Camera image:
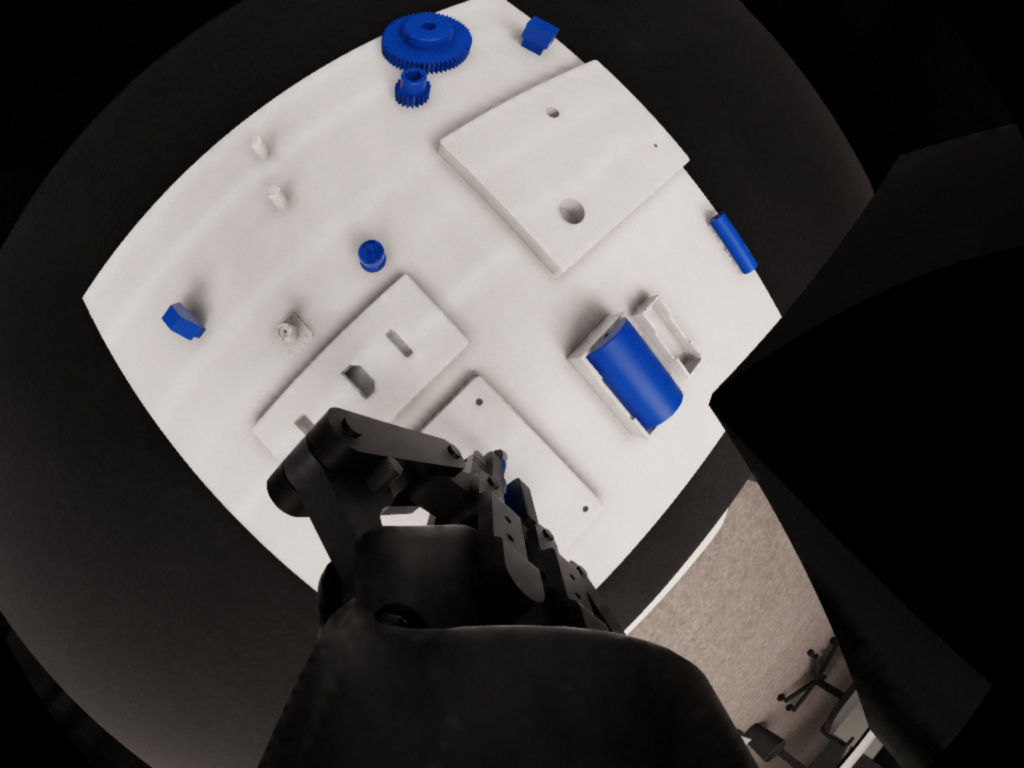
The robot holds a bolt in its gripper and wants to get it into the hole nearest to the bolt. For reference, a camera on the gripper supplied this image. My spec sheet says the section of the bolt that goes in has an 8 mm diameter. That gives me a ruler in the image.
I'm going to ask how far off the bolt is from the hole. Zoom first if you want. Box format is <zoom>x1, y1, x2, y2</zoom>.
<zoom>450, 410, 550, 510</zoom>
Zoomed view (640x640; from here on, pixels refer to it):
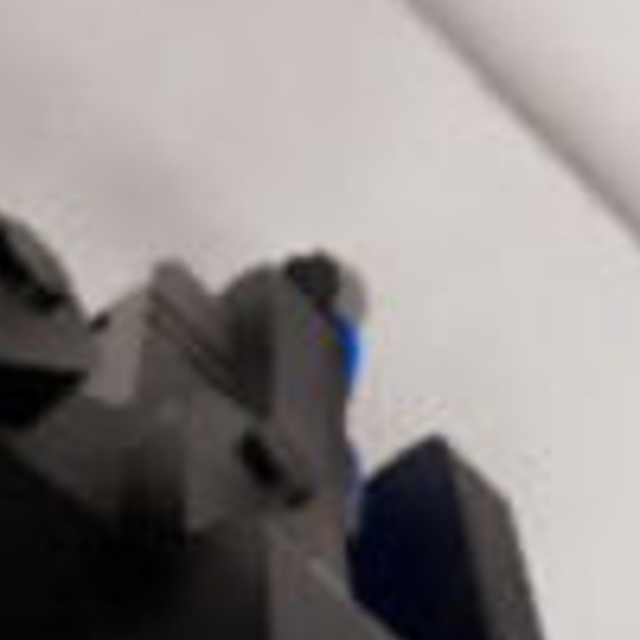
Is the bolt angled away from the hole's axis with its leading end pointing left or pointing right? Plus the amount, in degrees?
Hard to tell from this view: somewhere between 24.0 deg left and 27.0 deg right. A closer look or another angle would help.
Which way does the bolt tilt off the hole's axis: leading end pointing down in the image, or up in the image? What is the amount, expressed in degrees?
Unclear from this view: somewhere between 27.0 deg up and 24.0 deg down. A closer look or another angle would help.
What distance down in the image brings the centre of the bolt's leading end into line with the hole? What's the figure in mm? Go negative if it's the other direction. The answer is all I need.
0
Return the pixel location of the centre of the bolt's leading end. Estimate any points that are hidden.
(307, 347)
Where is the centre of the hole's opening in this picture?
(316, 304)
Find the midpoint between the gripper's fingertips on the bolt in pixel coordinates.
(277, 505)
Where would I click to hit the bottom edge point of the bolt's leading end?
(309, 393)
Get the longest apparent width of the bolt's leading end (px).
104 px
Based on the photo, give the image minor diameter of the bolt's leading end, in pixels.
91 px
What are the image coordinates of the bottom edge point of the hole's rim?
(316, 356)
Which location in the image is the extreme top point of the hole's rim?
(315, 251)
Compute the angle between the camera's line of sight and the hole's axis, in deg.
17.8 deg
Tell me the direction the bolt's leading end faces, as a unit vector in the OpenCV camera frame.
[0.08, -0.26, 0.96]
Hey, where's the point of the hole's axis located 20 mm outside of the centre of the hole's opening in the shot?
(378, 355)
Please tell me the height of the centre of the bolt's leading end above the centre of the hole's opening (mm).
14 mm
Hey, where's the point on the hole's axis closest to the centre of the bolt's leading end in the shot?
(359, 340)
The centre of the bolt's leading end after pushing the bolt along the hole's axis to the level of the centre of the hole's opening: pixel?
(267, 310)
